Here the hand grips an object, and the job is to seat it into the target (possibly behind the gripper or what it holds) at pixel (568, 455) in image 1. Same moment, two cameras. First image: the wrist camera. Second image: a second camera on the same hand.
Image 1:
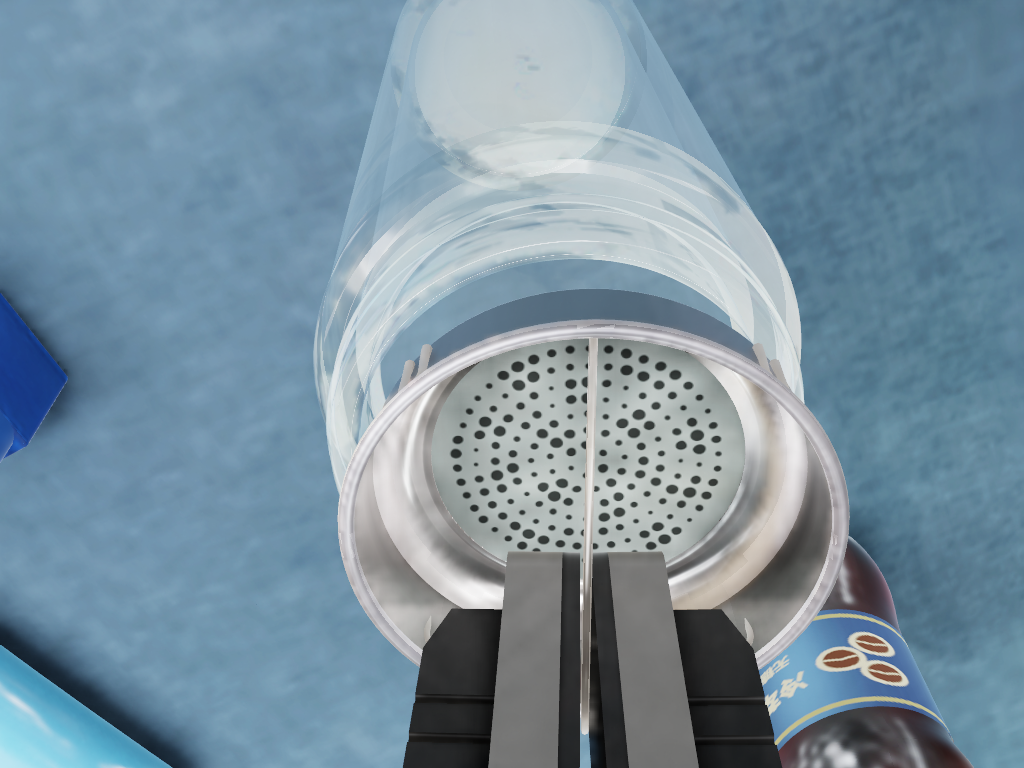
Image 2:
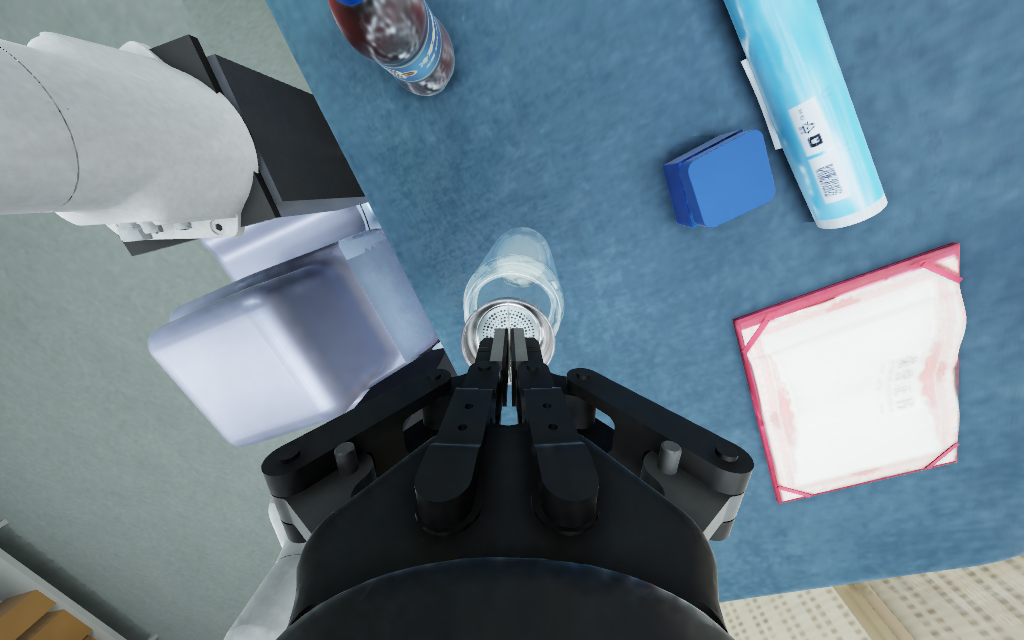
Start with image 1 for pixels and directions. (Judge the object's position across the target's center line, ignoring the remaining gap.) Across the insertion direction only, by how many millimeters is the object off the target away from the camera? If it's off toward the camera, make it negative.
-5.8 mm

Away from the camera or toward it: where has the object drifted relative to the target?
Toward it

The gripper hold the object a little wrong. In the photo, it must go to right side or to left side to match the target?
Left side

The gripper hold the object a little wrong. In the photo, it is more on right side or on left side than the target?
Right side

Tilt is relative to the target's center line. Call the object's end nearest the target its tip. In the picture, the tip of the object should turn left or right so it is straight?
left

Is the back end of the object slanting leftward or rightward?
It slants leftward.

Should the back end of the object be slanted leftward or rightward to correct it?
It should be slanted rightward.
